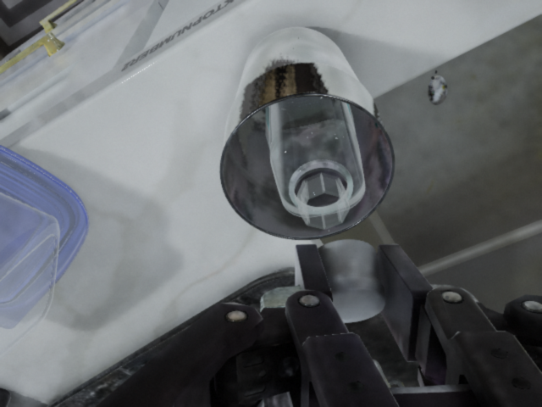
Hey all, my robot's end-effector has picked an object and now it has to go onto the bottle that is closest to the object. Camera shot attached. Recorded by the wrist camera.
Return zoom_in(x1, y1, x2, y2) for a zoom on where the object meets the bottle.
zoom_in(220, 120, 430, 330)
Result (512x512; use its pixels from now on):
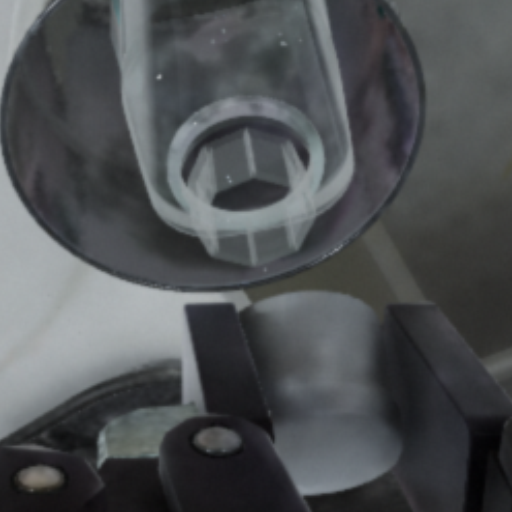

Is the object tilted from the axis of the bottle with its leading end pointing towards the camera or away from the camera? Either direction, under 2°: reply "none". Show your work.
If it were straight, the object would be seen about 44° from end-on
It's seen about 58° from end-on
Its back end leans 58 - 44 = 14° away from the camera, so its leading end points towards the camera
Answer: Towards

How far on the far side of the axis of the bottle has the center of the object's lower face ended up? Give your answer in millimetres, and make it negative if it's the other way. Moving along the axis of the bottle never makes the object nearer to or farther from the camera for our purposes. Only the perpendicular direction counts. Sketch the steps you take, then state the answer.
Leading end at (298, 336), bottle at (254, 220)
Gap along the axis ≈ 14.8 mm
Pushed straight on, it lands at (286, 267)
Its miss has a component of 52.1 px away from the camera
Scale that way ≈ 5.18 px/mm
Offset = 52.1 / 5.18 = 10.1 mm
Answer: 10.1

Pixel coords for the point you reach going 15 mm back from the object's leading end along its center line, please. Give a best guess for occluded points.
(313, 431)

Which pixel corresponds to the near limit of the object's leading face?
(291, 290)

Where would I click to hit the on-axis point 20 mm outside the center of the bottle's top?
(268, 313)

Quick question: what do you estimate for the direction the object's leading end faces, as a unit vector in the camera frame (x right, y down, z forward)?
[-0.05, -0.78, 0.63]
